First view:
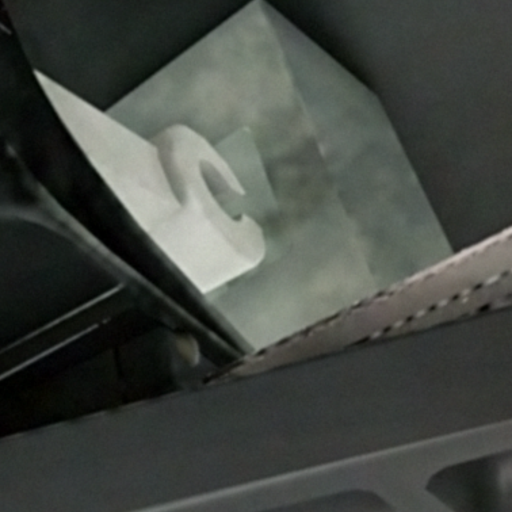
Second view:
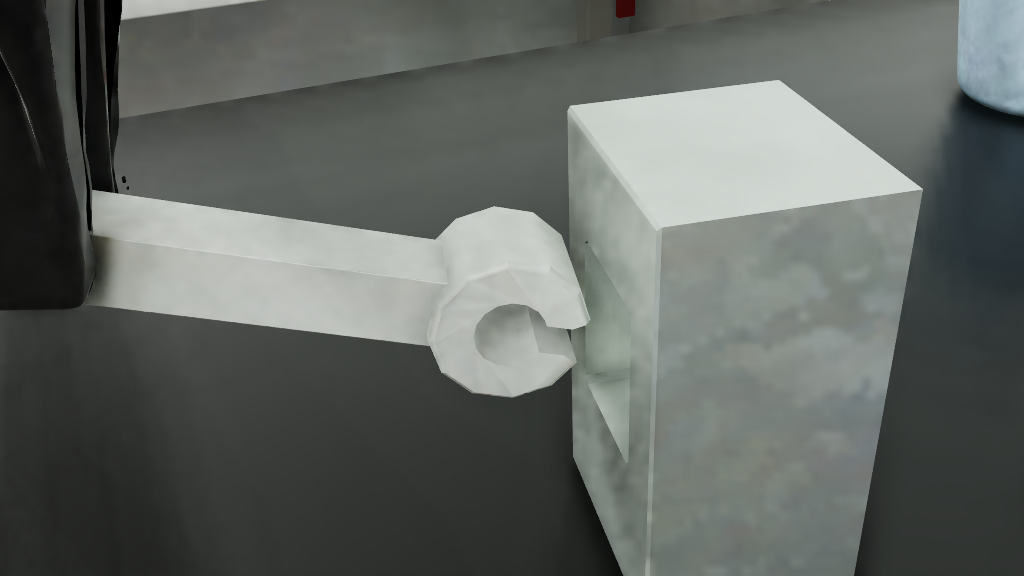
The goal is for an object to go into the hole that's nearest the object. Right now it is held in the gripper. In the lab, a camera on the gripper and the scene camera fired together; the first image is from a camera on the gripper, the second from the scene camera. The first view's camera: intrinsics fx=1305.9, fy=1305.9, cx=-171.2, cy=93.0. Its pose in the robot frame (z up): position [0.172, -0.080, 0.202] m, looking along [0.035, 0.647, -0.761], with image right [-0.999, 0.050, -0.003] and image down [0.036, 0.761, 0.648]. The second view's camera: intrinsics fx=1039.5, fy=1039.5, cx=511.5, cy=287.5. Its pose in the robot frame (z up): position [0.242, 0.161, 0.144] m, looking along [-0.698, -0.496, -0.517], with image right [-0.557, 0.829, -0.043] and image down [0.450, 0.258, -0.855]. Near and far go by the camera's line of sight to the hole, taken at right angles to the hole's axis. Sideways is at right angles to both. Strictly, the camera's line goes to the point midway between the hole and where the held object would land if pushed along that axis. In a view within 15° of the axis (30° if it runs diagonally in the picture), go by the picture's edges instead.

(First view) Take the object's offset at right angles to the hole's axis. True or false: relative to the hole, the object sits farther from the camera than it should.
False
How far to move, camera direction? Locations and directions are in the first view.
7.9 mm away from the camera.
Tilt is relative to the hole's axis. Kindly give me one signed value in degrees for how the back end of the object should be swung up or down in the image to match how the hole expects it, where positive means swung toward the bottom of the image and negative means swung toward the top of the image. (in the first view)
-3°
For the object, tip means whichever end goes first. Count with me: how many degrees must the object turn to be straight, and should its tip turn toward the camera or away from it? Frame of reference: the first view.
16 degrees, toward the camera.
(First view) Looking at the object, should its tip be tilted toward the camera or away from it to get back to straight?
toward
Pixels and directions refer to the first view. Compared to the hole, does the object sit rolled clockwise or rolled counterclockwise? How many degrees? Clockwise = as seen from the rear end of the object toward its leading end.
clockwise, 1°
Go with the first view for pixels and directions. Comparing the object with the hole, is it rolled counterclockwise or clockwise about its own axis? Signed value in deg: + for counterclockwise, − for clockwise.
-1
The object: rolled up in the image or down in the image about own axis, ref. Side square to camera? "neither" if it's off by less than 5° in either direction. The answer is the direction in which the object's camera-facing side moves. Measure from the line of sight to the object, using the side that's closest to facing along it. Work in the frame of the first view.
down
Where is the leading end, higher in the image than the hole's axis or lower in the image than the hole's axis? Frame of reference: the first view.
lower
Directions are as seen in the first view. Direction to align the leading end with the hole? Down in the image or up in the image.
up
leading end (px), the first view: [204, 241]
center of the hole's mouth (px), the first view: [209, 222]
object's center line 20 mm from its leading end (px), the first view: [142, 206]
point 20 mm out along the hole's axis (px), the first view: [133, 168]
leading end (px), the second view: [573, 311]
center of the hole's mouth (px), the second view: [606, 350]
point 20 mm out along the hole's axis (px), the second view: [491, 369]
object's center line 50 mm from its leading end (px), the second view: [267, 270]
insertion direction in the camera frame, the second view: [0.98, -0.15, 0.16]
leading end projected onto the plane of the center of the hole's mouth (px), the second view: [604, 306]
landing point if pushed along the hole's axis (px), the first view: [224, 255]
